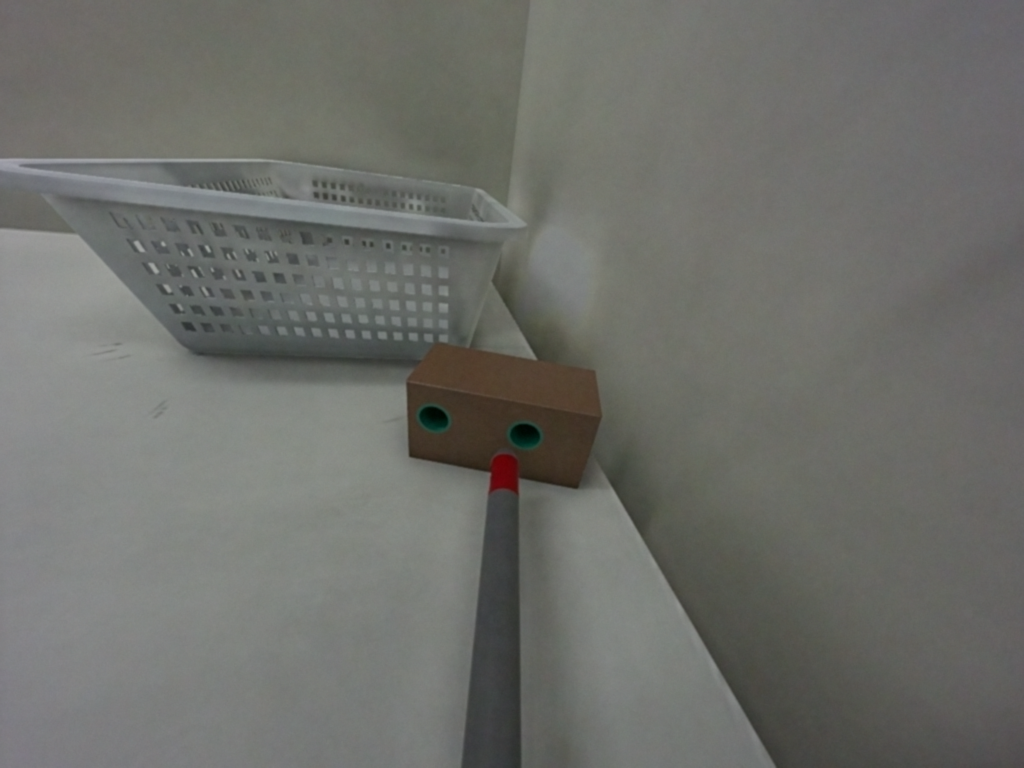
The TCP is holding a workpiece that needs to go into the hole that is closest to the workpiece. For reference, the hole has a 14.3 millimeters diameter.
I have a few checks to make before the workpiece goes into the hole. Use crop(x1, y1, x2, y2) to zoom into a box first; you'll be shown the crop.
crop(420, 360, 590, 530)
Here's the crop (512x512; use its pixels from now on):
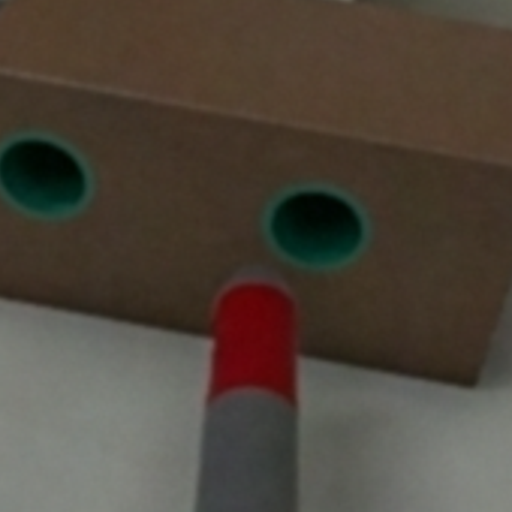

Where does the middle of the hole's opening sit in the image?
(316, 228)

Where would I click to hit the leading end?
(256, 284)

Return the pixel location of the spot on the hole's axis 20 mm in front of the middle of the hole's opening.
(302, 318)

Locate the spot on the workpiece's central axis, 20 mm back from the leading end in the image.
(252, 383)

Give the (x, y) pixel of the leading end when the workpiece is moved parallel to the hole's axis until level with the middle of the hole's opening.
(270, 222)

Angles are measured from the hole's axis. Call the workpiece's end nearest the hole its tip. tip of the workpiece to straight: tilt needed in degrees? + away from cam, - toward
-4°

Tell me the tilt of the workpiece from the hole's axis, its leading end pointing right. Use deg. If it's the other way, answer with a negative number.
-6

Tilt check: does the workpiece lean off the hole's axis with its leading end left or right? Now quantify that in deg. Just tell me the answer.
6 degrees left

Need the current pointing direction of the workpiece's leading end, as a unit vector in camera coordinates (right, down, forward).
[0.01, -0.46, 0.89]

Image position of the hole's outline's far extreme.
(309, 262)

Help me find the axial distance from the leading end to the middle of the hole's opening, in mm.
14.3
